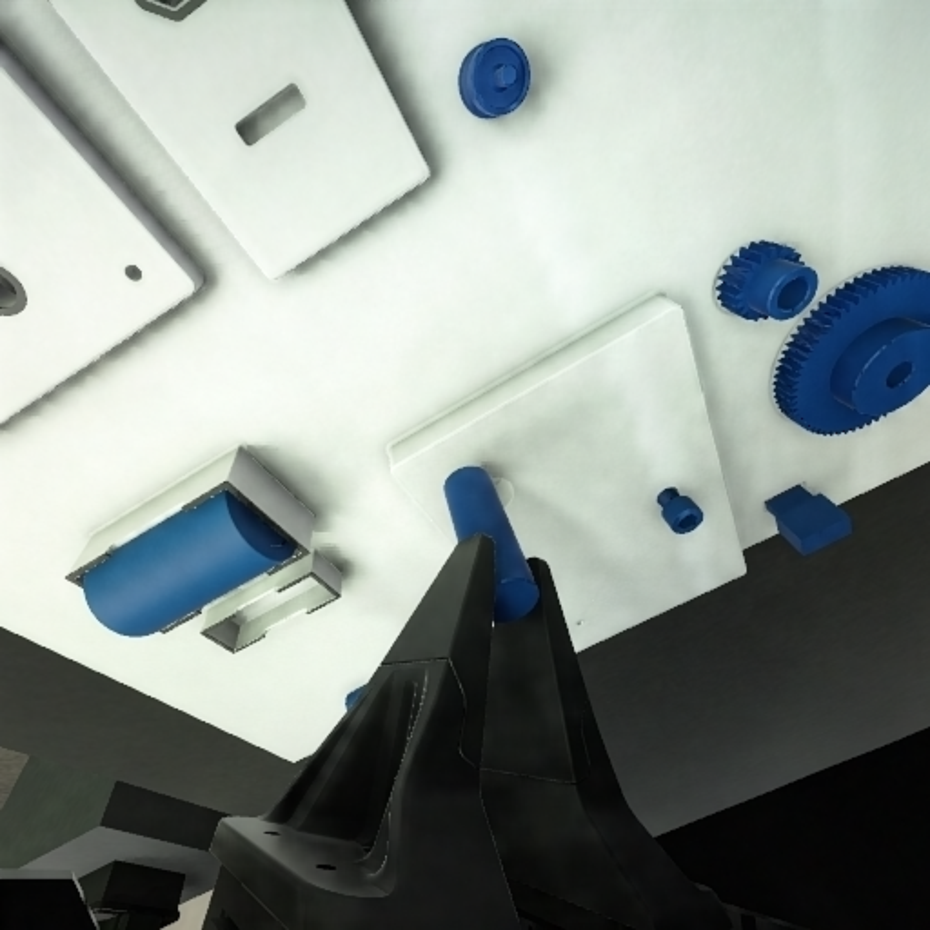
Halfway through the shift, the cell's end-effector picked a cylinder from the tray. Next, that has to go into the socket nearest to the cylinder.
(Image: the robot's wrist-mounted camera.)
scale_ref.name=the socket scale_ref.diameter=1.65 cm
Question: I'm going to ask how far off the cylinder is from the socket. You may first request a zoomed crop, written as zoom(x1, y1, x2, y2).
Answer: zoom(250, 350, 540, 640)
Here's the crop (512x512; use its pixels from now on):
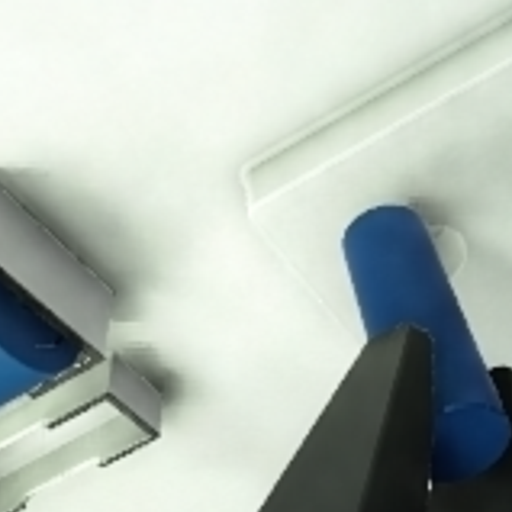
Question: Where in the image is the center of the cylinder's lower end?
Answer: [384, 239]
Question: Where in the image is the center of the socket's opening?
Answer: [425, 257]
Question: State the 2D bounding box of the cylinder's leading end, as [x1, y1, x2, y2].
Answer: [341, 202, 426, 273]
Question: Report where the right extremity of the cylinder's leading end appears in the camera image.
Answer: [425, 224]
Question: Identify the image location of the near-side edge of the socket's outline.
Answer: [415, 227]
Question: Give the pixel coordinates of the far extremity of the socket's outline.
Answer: [434, 287]
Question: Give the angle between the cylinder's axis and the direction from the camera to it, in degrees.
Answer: 38
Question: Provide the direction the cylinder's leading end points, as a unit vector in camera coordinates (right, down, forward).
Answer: [-0.20, -0.55, 0.81]
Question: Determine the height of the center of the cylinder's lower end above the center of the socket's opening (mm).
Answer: 8.8
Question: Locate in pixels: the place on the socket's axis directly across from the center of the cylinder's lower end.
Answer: [435, 285]
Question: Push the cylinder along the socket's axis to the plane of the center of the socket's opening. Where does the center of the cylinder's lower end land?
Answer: [376, 211]
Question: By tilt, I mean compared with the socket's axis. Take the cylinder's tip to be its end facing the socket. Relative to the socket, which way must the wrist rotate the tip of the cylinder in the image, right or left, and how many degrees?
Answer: Right, 2 degrees
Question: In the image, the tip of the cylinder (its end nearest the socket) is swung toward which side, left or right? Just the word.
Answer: left
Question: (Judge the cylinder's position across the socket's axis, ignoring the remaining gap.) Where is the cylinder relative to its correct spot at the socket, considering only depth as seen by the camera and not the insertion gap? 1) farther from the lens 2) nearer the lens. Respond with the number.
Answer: 2
